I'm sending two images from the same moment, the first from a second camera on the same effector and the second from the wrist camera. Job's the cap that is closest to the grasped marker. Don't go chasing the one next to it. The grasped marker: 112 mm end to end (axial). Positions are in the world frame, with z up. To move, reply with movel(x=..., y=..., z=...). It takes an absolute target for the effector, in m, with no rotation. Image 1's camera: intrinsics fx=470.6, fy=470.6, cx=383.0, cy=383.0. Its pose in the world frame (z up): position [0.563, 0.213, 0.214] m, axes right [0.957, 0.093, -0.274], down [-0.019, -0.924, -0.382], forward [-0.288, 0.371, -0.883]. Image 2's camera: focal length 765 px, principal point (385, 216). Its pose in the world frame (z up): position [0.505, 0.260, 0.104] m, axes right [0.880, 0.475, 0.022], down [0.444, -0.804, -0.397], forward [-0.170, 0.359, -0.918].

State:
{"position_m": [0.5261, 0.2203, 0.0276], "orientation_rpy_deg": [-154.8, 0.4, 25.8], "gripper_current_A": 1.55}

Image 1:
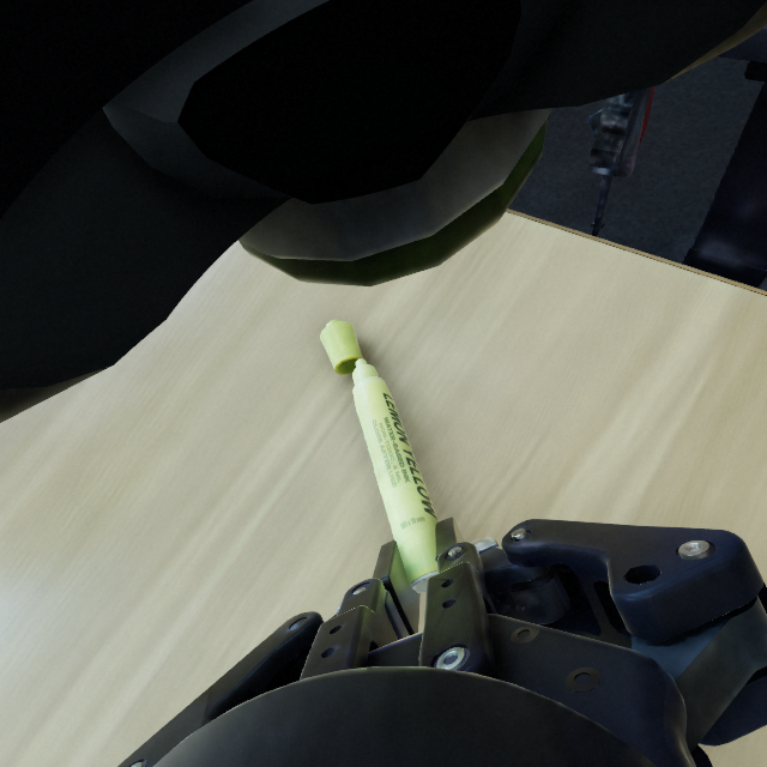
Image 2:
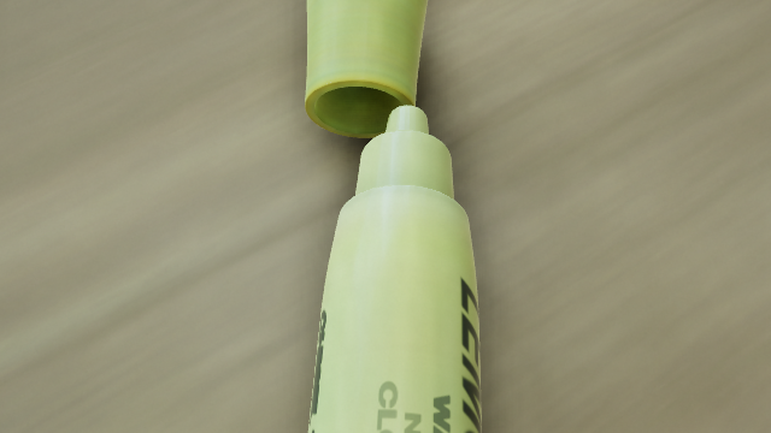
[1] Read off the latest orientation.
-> [-154.8, 0.4, 25.8]
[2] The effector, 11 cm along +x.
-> movel(x=0.6361, y=0.2203, z=0.0276)
